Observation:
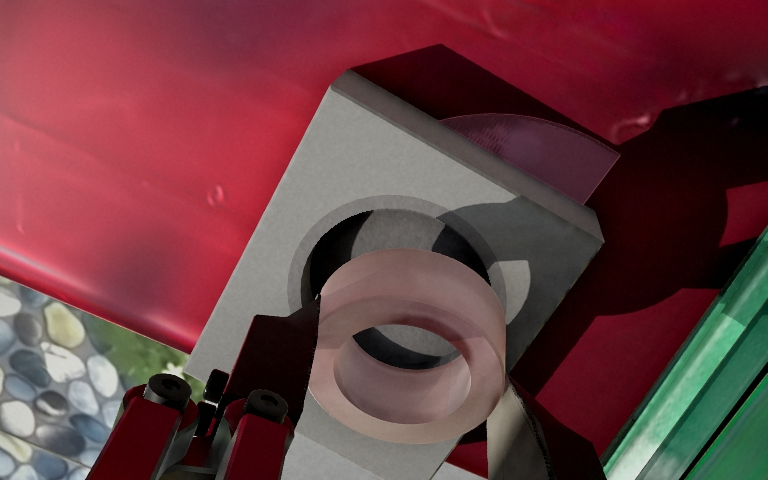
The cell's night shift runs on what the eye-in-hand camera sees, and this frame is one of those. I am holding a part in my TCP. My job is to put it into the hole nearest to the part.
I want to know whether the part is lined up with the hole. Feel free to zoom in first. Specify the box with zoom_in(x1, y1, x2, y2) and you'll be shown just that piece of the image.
zoom_in(160, 50, 590, 480)
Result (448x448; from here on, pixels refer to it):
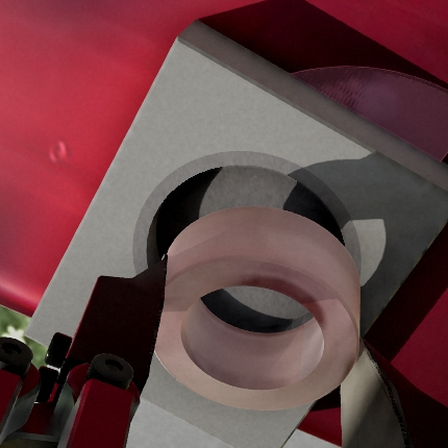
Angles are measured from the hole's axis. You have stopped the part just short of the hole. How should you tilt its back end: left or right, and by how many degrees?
Left, 3°
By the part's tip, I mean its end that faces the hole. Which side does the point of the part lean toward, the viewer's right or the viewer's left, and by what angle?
The viewer's left, 3°
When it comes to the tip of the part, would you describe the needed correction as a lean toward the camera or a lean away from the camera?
Away
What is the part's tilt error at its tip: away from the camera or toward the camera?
The tip is off by 14° toward the camera.
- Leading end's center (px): [260, 284]
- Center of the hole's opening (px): [244, 260]
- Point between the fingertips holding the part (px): [255, 301]
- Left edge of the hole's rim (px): [148, 234]
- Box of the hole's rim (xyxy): [147, 165, 346, 348]
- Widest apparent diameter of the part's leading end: 198 px
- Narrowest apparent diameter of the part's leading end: 148 px
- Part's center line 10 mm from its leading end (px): [255, 317]
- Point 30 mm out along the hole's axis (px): [225, 327]
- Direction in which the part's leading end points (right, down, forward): [0.13, -0.58, 0.81]
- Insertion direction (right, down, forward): [0.14, -0.36, 0.92]
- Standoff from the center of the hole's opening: 11.2 mm
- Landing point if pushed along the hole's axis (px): [266, 262]
